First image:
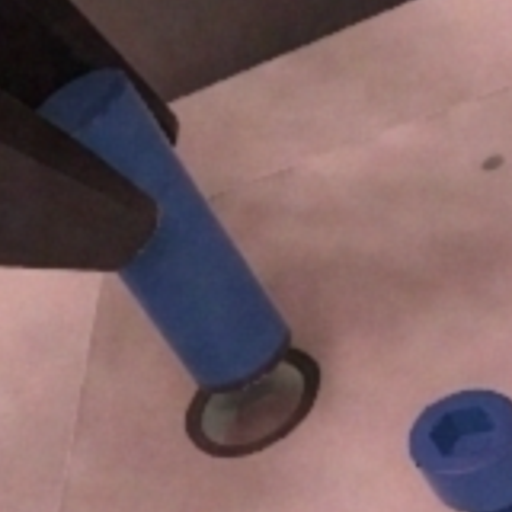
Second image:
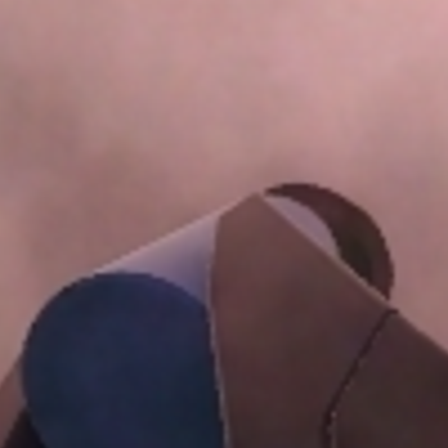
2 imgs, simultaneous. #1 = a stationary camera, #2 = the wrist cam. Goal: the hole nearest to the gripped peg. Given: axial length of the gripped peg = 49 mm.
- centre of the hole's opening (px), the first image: (250, 401)
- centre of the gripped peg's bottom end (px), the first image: (242, 356)
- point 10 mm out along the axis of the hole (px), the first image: (220, 360)
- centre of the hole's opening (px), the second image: (299, 278)
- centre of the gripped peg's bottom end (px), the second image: (268, 268)
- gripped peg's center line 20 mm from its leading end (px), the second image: (224, 304)
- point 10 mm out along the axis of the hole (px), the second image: (287, 289)
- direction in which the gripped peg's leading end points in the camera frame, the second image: [0.20, -0.13, 0.97]
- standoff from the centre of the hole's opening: 9 mm
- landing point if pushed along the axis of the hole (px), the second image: (279, 259)
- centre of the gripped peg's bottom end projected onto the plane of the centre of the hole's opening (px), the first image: (269, 393)
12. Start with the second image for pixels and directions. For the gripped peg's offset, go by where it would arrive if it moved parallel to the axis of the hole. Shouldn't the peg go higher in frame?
No
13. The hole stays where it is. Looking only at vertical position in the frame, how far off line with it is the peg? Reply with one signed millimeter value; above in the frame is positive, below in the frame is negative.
+2 mm
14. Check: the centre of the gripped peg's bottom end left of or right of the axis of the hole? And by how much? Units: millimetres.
2 mm left
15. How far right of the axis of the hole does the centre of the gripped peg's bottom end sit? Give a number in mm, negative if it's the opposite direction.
-2
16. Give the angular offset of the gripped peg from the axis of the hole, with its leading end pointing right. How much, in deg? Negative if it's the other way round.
3
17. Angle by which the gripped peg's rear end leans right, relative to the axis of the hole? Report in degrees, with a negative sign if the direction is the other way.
-3
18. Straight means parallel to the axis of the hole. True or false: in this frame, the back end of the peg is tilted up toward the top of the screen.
False
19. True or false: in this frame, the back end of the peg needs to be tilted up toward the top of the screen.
True
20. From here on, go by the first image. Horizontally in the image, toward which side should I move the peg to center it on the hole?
The left.
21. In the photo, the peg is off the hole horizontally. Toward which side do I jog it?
The left side
